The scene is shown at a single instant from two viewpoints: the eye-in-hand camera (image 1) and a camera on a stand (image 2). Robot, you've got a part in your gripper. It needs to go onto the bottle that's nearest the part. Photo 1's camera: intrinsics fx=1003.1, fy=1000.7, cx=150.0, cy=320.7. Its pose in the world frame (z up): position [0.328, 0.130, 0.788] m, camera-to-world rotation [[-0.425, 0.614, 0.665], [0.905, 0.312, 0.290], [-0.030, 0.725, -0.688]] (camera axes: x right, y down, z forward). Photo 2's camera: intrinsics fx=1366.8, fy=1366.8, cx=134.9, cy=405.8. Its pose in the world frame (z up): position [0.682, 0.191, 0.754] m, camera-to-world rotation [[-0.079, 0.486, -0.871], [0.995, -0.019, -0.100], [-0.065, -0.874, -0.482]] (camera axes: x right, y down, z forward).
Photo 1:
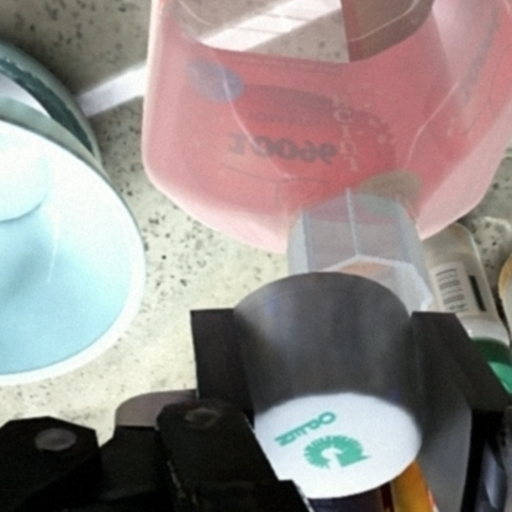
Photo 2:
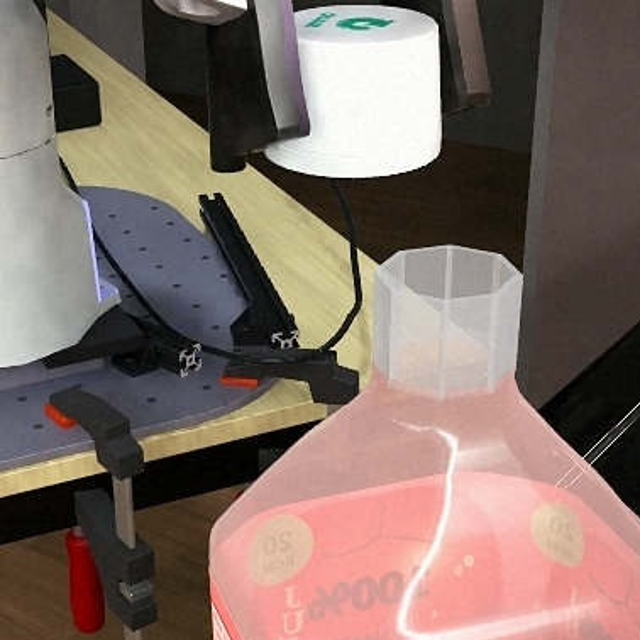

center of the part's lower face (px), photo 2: (350, 148)
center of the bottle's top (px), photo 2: (447, 272)
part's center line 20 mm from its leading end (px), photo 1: (326, 431)
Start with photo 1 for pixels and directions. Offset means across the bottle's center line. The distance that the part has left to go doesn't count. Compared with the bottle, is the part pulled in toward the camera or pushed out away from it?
Pulled in
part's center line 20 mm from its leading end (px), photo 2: (354, 41)
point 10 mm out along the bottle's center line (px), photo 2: (449, 222)
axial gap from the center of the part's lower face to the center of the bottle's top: 22.5 mm
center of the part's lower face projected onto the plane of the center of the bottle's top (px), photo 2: (349, 259)
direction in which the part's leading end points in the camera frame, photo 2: [0.04, 0.87, 0.49]
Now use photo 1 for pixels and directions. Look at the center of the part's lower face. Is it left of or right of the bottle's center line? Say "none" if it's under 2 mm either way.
left
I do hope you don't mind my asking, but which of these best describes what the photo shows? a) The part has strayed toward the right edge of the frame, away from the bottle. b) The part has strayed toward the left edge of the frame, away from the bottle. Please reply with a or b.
b
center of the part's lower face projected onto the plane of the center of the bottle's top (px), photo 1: (304, 250)
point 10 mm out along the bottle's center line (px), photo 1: (367, 342)
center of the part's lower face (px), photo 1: (314, 337)
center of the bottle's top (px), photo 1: (361, 304)
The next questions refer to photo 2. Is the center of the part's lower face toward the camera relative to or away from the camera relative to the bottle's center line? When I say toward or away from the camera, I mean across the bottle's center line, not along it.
away
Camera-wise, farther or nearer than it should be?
Farther
